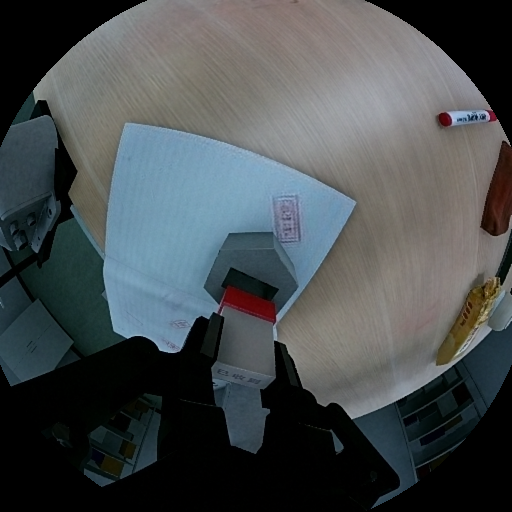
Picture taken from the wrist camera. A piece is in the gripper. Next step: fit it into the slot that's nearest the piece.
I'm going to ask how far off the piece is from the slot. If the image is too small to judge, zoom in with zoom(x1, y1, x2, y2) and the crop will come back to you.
zoom(180, 260, 350, 430)
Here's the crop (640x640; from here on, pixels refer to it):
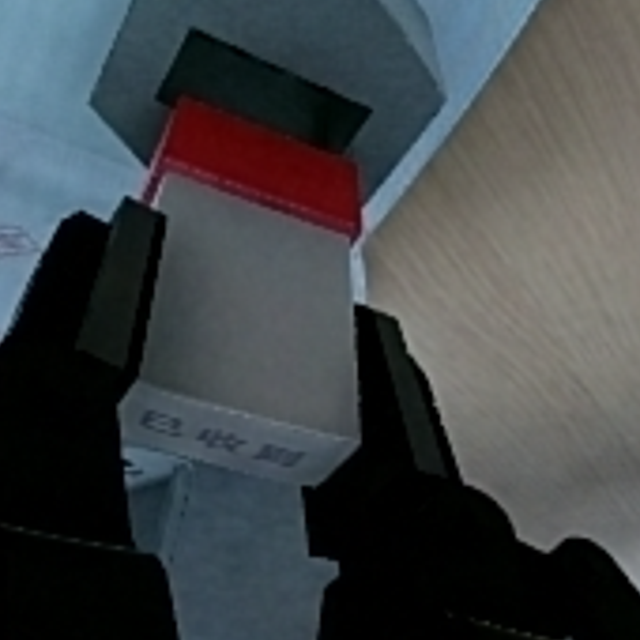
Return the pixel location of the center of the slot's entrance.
x=262, y=105
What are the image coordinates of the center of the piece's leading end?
x=253, y=164
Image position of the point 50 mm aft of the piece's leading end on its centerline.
x=230, y=358
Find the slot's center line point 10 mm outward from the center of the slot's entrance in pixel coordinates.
x=258, y=137
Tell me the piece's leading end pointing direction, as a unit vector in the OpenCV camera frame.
[0.03, -0.36, 0.93]
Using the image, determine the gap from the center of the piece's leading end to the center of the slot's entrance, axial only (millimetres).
3.2 mm
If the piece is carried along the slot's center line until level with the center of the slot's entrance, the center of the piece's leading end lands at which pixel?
x=255, y=154
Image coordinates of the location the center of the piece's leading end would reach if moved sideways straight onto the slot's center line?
x=261, y=115
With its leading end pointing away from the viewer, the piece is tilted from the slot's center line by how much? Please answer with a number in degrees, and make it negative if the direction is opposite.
5
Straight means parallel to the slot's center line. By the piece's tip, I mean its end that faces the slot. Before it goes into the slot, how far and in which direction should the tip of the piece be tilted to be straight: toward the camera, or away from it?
5° toward the camera
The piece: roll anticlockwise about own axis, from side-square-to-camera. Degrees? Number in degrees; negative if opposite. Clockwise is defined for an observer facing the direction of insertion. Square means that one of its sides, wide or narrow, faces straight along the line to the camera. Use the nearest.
-17
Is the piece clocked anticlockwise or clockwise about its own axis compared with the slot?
Anticlockwise
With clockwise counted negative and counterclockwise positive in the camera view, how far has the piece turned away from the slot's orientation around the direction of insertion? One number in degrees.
+3°
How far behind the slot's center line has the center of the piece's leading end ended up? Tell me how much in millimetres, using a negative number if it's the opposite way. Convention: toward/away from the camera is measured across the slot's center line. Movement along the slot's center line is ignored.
12.3
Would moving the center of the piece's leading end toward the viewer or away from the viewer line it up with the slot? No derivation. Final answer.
Toward
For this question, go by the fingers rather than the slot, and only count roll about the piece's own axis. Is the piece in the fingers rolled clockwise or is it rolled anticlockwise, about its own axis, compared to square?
Anticlockwise
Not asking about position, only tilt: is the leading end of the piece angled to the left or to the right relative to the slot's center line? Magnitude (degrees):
Left, 1°
